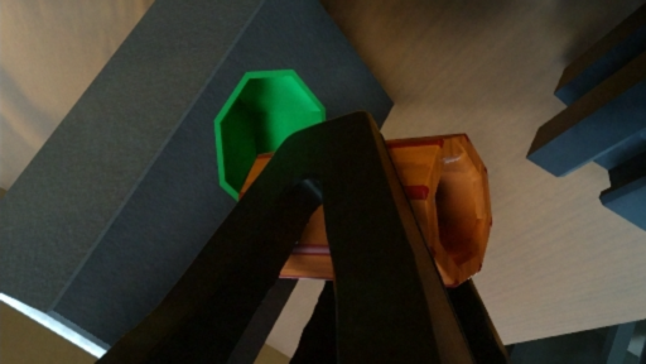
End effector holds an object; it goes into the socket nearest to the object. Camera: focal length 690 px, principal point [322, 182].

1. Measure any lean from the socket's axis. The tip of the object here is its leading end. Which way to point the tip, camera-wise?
Away from the camera.
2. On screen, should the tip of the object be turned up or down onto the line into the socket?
up
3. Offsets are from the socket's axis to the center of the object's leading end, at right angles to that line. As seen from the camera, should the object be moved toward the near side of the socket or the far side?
far
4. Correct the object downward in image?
No
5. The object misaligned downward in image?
Yes
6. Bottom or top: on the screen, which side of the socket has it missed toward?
bottom
